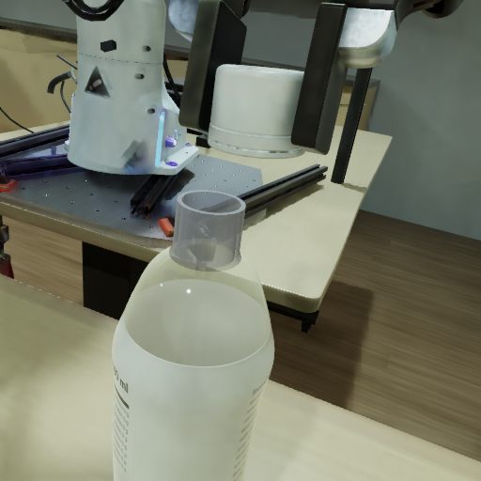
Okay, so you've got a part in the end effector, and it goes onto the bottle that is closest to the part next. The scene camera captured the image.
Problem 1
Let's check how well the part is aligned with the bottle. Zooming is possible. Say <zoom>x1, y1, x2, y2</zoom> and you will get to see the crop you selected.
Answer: <zoom>110, 0, 400, 290</zoom>
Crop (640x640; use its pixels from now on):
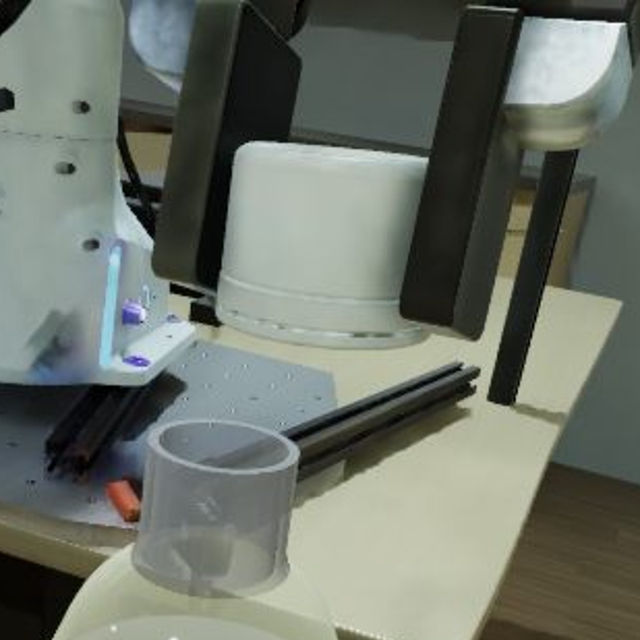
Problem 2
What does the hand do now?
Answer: Tilt the part's top 3° right, pivoting on its lower end. Shift the part 12.6 mm left and 6.4 mm farther from the camera. Then push it straight on.
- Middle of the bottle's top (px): (225, 443)
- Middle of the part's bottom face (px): (323, 325)
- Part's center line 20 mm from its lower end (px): (338, 181)
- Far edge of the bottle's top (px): (231, 419)
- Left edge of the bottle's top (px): (148, 433)
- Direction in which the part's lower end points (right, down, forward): [-0.09, 0.90, 0.42]
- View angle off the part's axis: 78°
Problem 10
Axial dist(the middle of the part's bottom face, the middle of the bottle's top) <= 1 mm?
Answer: No
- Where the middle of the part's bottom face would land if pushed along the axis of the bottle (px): (301, 468)
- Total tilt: 3°
